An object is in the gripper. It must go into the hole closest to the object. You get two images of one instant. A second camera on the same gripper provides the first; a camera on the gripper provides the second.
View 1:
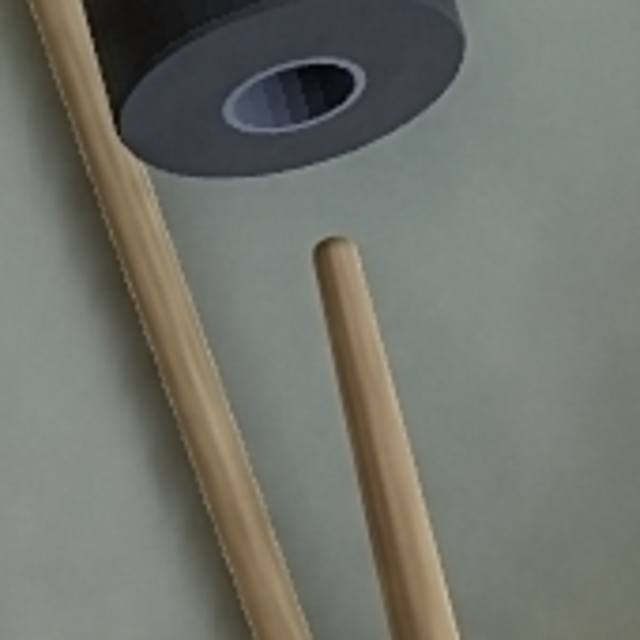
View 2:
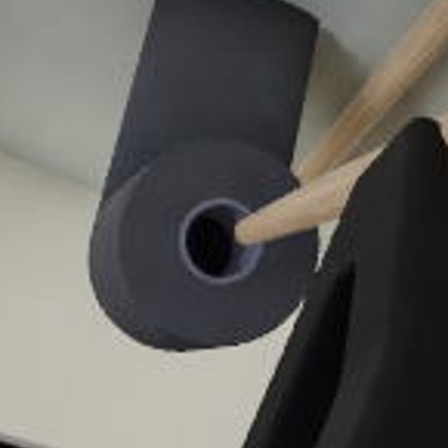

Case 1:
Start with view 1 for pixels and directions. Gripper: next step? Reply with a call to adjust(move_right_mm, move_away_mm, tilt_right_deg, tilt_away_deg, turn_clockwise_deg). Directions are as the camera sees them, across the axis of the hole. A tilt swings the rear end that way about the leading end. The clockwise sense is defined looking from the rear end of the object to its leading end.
adjust(0.4, 0.0, 3, -3, 0)
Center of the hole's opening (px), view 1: (295, 97)
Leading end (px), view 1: (331, 238)
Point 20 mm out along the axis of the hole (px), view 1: (360, 323)
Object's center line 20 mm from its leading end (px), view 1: (386, 477)
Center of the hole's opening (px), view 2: (221, 240)
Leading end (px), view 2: (244, 233)
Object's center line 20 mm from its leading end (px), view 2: (294, 213)
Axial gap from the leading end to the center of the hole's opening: 12.5 mm
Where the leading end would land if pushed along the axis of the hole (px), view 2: (223, 241)
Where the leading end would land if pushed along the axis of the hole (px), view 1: (290, 98)
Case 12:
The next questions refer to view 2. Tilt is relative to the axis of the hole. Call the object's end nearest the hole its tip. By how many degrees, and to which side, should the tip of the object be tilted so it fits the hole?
4° to the right
